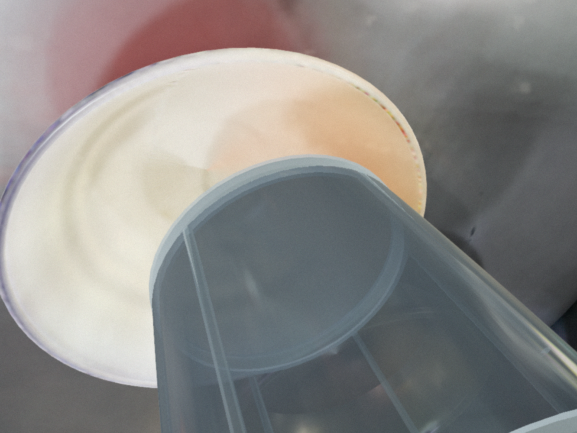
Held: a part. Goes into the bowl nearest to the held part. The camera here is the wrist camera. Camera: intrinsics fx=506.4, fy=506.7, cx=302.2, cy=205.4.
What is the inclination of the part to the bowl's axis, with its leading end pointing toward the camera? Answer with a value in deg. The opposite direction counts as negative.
-2
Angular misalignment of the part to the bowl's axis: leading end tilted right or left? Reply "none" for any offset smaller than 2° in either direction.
left
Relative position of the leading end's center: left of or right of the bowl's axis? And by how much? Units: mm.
right, 19.0 mm
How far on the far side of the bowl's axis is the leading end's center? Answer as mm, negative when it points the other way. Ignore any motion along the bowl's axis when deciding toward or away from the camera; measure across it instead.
11.8
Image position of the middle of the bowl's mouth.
[237, 258]
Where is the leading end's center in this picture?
[283, 268]
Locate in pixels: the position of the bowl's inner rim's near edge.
[160, 75]
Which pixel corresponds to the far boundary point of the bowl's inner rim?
[281, 363]
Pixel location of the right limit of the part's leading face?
[398, 218]
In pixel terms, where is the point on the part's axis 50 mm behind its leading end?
[323, 345]
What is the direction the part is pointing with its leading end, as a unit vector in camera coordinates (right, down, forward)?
[-0.36, -0.55, 0.75]
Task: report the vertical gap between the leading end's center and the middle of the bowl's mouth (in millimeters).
6.5 mm
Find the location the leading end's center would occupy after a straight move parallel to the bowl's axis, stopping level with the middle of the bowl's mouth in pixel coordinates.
[279, 259]
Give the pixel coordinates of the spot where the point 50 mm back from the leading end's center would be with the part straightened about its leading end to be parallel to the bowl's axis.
[318, 350]
